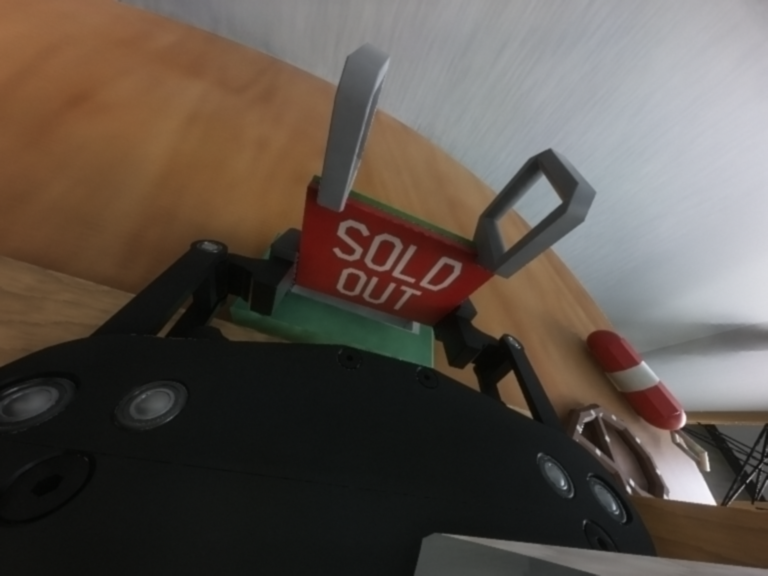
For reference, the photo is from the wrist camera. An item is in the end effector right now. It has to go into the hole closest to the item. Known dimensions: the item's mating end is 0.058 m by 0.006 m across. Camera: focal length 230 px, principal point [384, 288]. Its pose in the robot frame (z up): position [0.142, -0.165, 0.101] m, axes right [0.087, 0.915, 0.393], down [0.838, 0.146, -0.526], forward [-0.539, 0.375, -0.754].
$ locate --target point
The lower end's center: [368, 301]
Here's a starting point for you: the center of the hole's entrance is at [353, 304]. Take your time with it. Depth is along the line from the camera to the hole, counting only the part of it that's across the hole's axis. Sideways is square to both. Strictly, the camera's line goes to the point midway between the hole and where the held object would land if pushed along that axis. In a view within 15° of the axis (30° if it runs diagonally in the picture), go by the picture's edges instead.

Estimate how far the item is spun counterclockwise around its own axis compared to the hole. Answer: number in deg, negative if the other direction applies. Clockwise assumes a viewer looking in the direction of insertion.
1
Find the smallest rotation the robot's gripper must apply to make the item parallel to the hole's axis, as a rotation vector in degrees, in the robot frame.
[-2, 1, 0]
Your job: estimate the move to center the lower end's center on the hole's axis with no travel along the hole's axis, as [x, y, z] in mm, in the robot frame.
[-2.4, -4.0, 0.0]
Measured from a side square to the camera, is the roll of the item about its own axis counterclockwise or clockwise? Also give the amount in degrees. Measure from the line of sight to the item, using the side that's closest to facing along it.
counterclockwise, 17 degrees
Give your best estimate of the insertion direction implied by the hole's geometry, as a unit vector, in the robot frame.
[0.00, 0.00, -1.00]
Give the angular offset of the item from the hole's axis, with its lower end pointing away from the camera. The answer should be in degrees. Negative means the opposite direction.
0
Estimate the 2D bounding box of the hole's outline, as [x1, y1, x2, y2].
[281, 275, 413, 331]
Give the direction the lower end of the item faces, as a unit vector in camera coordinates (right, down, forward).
[-0.36, 0.55, 0.75]
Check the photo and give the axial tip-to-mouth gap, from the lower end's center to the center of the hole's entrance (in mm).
8.3 mm
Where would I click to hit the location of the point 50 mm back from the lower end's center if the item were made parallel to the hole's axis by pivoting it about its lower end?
[438, 203]
